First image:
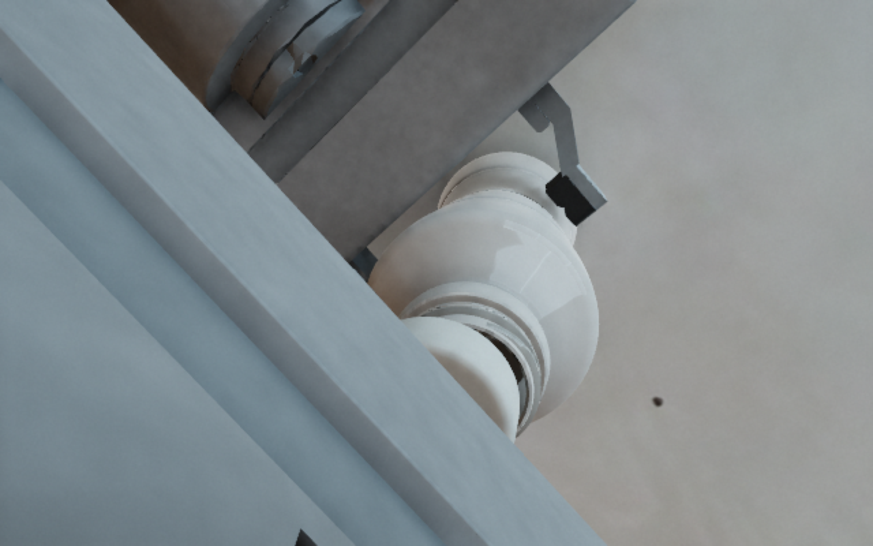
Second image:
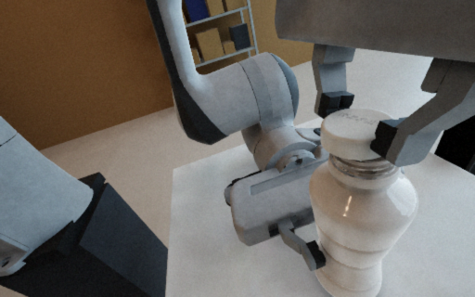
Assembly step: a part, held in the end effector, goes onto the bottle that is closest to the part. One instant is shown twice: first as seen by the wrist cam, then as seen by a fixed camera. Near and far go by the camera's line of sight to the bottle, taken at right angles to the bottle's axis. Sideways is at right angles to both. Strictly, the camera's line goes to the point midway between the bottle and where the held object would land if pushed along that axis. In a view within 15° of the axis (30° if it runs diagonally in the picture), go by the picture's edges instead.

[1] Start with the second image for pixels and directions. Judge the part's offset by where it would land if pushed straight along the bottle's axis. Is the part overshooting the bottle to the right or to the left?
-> left
